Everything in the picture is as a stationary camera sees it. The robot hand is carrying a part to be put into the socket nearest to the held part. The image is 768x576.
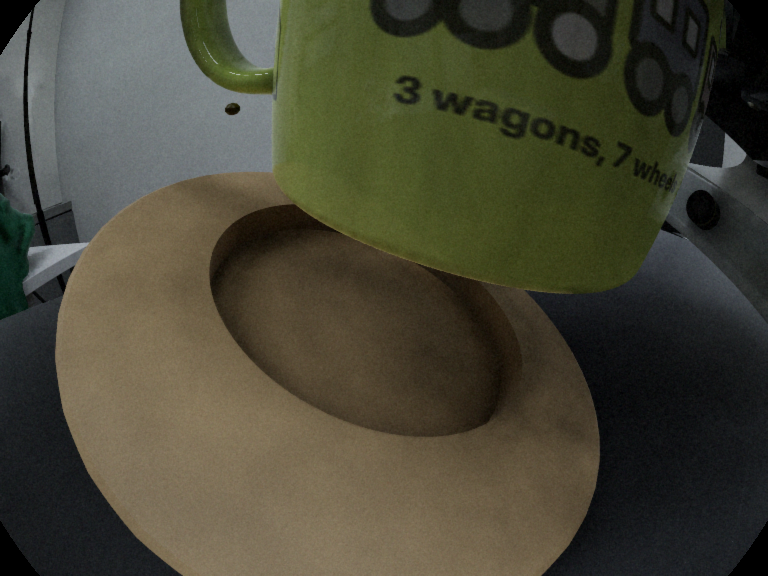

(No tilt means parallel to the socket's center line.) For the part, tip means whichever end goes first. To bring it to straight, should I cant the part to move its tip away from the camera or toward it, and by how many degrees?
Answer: Tip toward the camera, 9°

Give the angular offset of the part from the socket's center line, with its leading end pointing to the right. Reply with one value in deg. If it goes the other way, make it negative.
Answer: 13

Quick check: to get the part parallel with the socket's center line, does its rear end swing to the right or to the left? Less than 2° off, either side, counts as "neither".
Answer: Right

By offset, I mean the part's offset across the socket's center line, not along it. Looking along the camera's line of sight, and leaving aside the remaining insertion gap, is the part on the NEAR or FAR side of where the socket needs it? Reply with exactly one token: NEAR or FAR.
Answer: FAR

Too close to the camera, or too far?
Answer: Too far.

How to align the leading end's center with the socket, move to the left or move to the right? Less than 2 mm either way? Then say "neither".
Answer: Left

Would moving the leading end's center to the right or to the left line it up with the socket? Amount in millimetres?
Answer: 5.9 mm left

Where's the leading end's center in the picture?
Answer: (465, 180)

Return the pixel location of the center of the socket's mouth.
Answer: (384, 282)

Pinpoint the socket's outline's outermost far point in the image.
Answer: (413, 234)

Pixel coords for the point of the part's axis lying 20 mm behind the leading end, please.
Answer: (484, 97)

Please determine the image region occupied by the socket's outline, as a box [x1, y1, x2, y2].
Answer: [209, 204, 522, 436]

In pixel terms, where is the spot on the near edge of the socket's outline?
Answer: (309, 404)

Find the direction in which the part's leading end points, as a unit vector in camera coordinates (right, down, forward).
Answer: [-0.13, 0.78, 0.62]

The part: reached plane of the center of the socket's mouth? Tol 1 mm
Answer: No

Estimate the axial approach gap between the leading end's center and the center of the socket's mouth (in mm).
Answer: 31.8

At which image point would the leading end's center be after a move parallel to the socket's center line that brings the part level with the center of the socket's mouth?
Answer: (407, 286)

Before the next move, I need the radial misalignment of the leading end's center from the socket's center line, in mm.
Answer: 6.9
